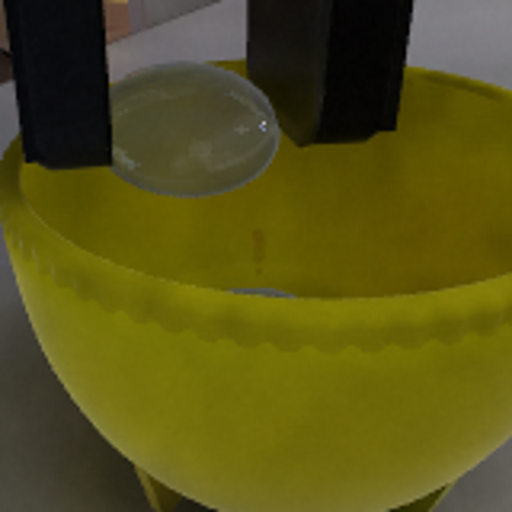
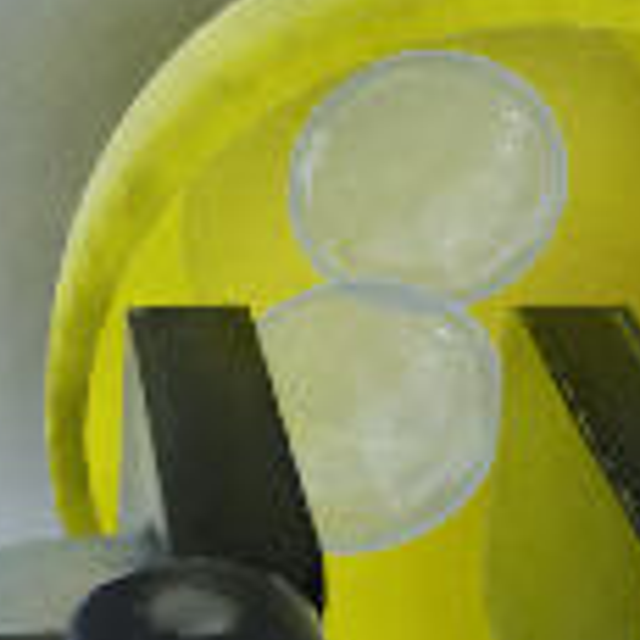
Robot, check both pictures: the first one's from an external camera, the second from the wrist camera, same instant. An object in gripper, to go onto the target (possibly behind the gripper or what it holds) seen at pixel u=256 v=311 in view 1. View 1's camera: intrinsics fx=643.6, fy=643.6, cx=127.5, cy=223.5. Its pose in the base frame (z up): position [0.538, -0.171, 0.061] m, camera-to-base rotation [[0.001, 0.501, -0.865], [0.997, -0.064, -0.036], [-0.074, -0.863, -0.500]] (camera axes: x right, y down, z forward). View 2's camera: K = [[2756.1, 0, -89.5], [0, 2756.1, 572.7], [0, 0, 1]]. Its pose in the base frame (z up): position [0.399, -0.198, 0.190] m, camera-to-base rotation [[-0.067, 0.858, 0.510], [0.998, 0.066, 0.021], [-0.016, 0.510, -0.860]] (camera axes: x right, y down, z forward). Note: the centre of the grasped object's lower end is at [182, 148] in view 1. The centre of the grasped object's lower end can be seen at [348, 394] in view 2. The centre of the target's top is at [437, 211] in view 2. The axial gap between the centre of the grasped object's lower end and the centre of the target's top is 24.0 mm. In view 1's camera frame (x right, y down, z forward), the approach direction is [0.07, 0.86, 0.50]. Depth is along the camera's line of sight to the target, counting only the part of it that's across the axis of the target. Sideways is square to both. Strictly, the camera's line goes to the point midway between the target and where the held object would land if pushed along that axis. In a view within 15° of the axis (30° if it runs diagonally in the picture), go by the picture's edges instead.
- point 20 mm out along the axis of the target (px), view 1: [261, 166]
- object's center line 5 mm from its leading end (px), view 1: [184, 105]
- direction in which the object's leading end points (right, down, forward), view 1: [0.02, 0.76, 0.64]
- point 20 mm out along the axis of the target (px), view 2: [483, 335]
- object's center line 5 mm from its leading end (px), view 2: [359, 443]
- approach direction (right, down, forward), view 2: [0.02, -0.51, 0.86]
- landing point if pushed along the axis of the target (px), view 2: [307, 240]
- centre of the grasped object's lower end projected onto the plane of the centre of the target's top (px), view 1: [188, 329]
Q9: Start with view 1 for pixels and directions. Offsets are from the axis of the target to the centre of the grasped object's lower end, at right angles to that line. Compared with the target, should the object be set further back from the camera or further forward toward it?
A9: Further back
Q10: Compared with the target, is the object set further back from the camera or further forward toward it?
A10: Further forward
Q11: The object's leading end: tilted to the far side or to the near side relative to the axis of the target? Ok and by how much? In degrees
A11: far side, 10°
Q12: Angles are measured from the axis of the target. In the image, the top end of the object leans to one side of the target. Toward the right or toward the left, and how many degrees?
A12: Toward the right, 4°
